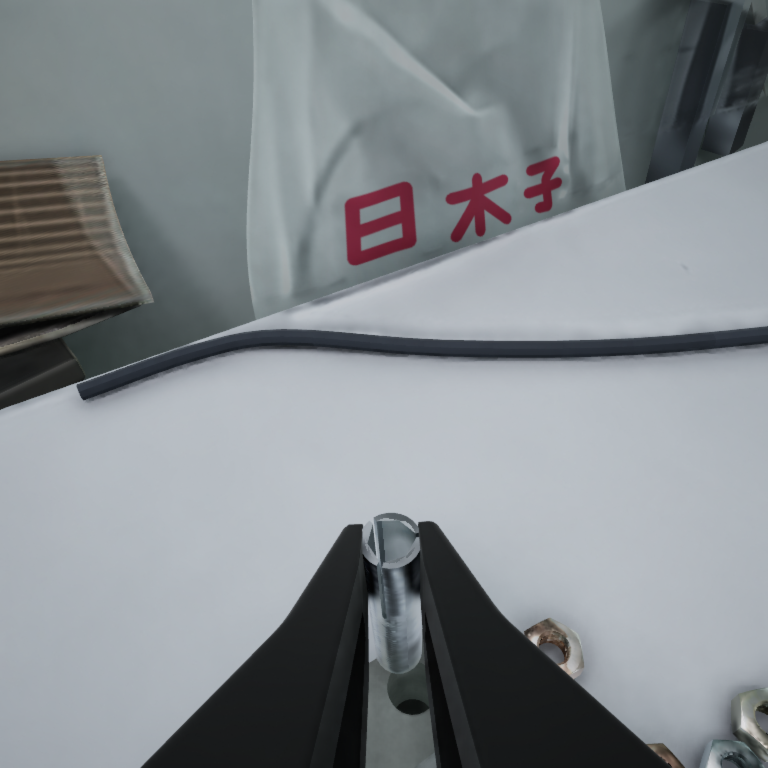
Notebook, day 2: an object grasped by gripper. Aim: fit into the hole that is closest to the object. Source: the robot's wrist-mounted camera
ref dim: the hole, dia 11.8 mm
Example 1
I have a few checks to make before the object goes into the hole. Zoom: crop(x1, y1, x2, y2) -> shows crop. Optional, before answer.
crop(290, 530, 510, 750)
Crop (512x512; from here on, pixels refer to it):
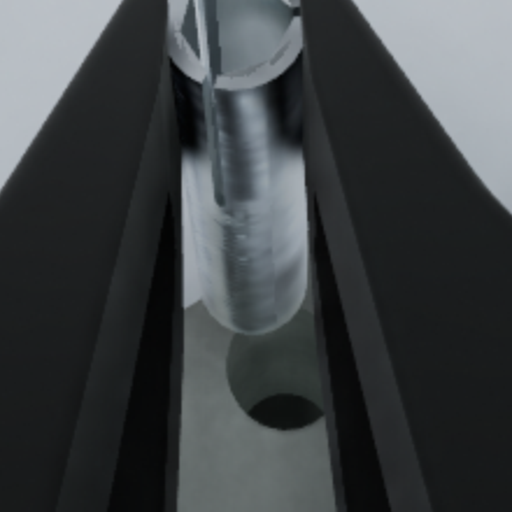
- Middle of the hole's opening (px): (284, 365)
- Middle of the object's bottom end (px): (252, 277)
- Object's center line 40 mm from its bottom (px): (237, 70)
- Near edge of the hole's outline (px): (287, 430)
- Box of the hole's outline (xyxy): [226, 304, 343, 430]
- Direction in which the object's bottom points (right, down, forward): [0.05, 0.71, 0.71]
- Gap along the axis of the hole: 14.3 mm
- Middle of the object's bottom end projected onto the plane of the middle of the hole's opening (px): (256, 331)
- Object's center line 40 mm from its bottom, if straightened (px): (239, 70)
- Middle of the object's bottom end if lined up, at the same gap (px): (283, 313)

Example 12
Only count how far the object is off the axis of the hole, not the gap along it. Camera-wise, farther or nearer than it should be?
Farther

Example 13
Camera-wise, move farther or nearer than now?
Nearer

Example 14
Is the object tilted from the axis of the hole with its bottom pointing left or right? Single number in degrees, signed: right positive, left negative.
0

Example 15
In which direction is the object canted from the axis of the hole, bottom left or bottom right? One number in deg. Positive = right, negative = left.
0
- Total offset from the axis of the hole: 4.4 mm
